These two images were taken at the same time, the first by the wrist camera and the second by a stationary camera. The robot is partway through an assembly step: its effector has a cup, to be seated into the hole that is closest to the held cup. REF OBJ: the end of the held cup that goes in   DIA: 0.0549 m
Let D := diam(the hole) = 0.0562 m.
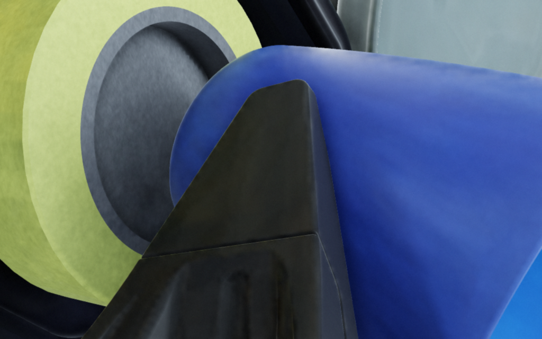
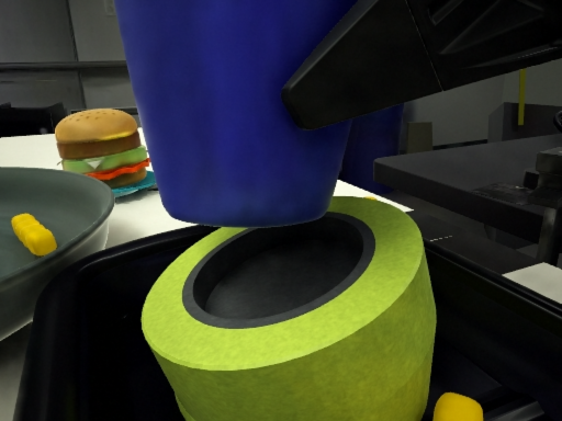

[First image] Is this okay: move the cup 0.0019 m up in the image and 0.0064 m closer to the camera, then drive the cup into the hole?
No. Swing the cup's back end 21° up in the image and 8° farther from the camera, pivoting on its leading end. Then make that move, and guide it straight in.
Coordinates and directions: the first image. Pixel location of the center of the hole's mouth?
(181, 135)
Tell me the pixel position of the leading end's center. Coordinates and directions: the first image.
(247, 143)
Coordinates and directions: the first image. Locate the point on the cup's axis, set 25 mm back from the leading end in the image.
(322, 185)
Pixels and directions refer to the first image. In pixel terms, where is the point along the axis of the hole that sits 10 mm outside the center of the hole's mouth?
(212, 135)
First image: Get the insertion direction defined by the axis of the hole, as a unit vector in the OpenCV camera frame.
[-0.83, -0.04, 0.55]
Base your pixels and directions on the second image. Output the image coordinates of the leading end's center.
(247, 213)
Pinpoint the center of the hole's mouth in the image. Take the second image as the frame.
(276, 259)
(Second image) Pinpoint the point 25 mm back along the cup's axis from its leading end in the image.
(247, 133)
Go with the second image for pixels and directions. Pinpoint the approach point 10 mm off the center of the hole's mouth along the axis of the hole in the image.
(266, 233)
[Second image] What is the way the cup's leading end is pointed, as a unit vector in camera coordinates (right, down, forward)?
[-0.01, 0.99, 0.17]
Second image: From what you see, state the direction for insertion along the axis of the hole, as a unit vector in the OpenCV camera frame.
[0.29, 0.87, 0.39]
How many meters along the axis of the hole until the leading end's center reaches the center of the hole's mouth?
0.0159 m
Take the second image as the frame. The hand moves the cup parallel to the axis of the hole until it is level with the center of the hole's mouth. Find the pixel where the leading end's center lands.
(263, 255)
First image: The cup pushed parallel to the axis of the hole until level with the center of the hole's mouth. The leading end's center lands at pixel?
(198, 142)
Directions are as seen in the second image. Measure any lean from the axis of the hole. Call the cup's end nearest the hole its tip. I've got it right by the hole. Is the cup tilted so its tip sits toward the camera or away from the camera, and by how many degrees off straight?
Tip toward the camera, 11°
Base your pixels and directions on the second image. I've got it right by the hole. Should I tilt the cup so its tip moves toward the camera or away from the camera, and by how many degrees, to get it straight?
Tip away from the camera, 11°
